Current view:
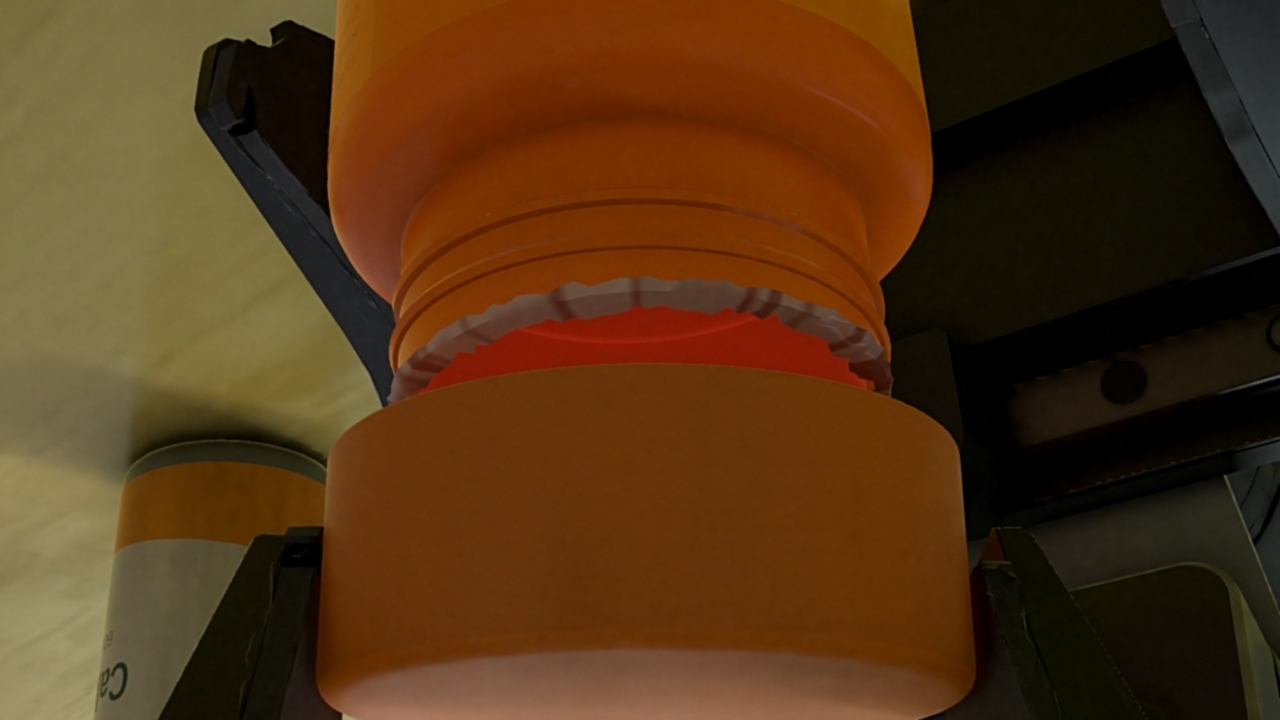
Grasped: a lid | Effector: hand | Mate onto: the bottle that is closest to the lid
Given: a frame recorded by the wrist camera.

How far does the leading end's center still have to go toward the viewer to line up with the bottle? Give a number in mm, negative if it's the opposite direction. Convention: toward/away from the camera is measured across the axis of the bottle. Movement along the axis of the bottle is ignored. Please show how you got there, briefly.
Leading end at [643, 474], bottle at [644, 415]
Gap along the axis ≈ 3.7 mm
Pushed straight on, it lands at [641, 433]
Its miss has a component of 17.4 px away from the viewer
Scale that way ≈ 5.3 px/mm
Offset = 17.4 / 5.3 = 3.3 mm
=> 3.3
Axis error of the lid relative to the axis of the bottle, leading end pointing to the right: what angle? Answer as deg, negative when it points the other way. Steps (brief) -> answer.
Leading end at [643, 474]
10 mm back along its center line: [644, 596]
If it were straight, that would be at [649, 592]
The difference has a component of 4.8 px to the left
At about 12.8 px/mm, that's 4.8 / 12.8 = 0.4 mm
Its tail end leans asin(0.4 / 10) = 2° that way, so its leading end points to the right
=> 2
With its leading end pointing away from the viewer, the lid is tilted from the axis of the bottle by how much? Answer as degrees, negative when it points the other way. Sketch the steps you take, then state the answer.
If it were straight, the lid would be seen about 66° from end-on
It's seen about 73° from end-on
Its tail end leans 73 - 66 = 7° away from the viewer, so its leading end points toward the viewer
=> -7
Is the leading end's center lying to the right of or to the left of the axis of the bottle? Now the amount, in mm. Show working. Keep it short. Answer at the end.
Leading end at [643, 474], bottle at [644, 415]
Gap along the axis ≈ 3.7 mm
Pushed straight on, it lands at [641, 433]
Its miss has a component of 3.9 px to the left
Scale that way ≈ 12.34 px/mm
Offset = 3.9 / 12.34 = 0.3 mm
=> left, 0.3 mm
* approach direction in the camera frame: [-0.04, -0.88, 0.47]
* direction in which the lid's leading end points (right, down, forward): [-0.01, -0.93, 0.37]
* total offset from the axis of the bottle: 3.3 mm
